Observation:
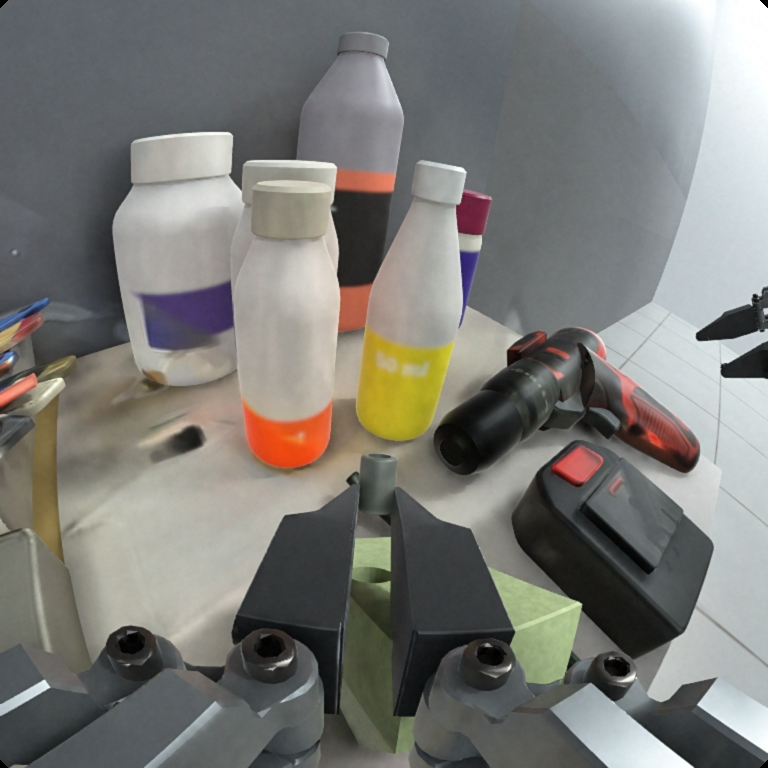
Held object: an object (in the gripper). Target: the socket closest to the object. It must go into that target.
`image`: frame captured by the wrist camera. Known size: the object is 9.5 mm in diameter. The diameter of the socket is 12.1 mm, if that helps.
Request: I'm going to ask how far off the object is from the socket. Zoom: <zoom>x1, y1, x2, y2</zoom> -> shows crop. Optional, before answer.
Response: <zoom>250, 380, 460, 590</zoom>
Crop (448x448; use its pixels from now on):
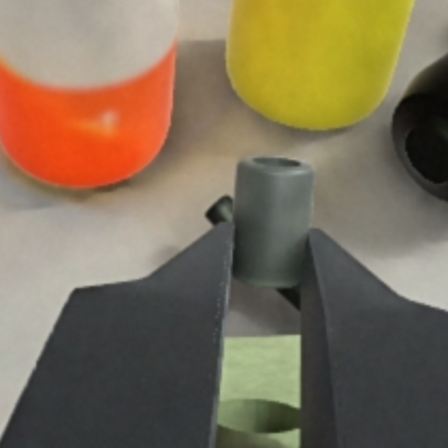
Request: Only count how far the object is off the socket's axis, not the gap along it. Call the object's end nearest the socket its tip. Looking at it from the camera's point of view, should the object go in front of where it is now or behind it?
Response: front
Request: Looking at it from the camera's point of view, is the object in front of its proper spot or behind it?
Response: behind
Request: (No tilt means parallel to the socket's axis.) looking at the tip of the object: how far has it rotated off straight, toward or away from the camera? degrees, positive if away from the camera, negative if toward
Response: +9°
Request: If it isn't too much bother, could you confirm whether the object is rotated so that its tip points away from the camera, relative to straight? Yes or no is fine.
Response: Yes
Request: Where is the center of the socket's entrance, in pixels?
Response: (256, 415)
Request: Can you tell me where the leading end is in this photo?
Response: (266, 277)
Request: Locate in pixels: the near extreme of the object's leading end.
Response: (265, 290)
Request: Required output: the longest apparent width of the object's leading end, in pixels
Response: 78 px
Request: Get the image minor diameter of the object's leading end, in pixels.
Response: 25 px
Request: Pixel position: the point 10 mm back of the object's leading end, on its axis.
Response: (273, 199)
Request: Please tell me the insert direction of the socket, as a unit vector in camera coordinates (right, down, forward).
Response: [-0.08, 0.98, -0.16]
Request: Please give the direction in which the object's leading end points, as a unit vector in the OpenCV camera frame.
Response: [-0.09, 1.00, -0.01]
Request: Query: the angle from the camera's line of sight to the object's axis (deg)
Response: 71°
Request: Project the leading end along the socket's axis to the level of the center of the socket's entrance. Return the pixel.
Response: (256, 401)
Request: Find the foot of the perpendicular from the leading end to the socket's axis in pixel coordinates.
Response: (267, 284)
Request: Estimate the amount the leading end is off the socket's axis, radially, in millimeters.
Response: 5.1 mm
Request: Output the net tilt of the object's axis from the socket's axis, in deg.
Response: 9°
